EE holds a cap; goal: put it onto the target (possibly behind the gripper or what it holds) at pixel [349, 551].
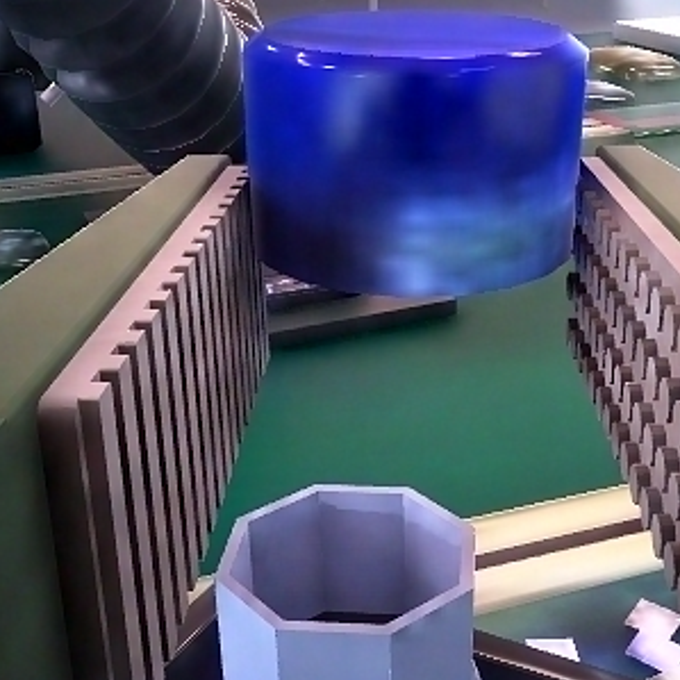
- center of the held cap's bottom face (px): (411, 238)
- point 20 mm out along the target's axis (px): (343, 384)
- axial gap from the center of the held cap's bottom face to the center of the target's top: 30.8 mm
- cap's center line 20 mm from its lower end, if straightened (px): (410, 47)
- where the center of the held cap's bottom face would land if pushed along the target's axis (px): (412, 486)

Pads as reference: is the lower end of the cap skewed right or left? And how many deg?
left, 2°

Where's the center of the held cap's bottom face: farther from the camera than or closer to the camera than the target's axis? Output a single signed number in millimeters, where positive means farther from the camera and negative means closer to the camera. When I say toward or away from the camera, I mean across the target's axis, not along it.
13.1

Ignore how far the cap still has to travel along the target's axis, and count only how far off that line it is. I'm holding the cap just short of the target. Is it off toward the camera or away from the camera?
It's off away from the camera.

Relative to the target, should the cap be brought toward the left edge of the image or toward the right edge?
It should be brought toward the left edge.

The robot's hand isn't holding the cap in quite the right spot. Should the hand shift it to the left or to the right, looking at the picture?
It should shift it to the left.
